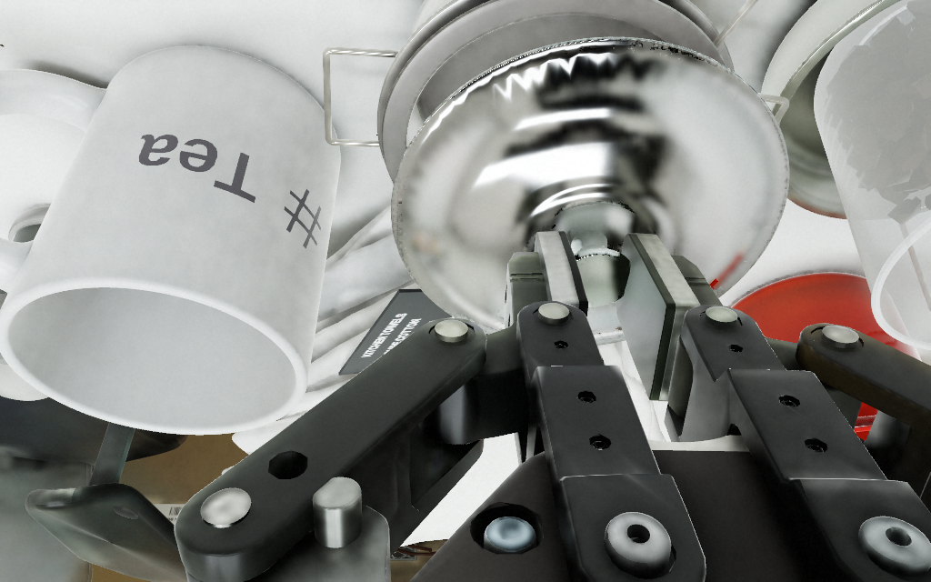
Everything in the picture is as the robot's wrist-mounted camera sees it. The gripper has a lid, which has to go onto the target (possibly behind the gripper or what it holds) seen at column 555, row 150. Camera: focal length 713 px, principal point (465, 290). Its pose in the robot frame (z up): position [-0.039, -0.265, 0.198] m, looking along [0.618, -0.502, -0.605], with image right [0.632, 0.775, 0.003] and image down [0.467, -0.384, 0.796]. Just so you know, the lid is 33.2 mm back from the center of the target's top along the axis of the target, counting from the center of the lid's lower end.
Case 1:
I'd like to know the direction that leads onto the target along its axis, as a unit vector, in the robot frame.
[0.00, 0.00, -1.00]

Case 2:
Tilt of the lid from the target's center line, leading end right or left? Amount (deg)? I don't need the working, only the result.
left, 1 degree

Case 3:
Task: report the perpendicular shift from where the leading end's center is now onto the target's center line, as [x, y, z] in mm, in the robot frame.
[2.2, -7.3, 0.0]

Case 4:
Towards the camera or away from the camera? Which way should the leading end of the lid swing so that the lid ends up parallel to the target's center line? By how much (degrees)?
towards, 7 degrees

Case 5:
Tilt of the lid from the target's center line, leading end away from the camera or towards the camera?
away

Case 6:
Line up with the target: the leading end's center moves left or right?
left

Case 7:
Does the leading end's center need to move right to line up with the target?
no

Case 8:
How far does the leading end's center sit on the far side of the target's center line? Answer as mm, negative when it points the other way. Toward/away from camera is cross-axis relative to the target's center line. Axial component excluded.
-5.3

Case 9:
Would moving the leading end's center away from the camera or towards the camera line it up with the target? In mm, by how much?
away, 5.3 mm

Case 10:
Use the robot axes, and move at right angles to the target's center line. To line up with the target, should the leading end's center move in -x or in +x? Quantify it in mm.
+x, 2.2 mm
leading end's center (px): (585, 221)
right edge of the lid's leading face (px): (787, 189)
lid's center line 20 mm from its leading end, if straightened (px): (594, 284)
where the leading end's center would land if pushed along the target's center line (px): (572, 132)
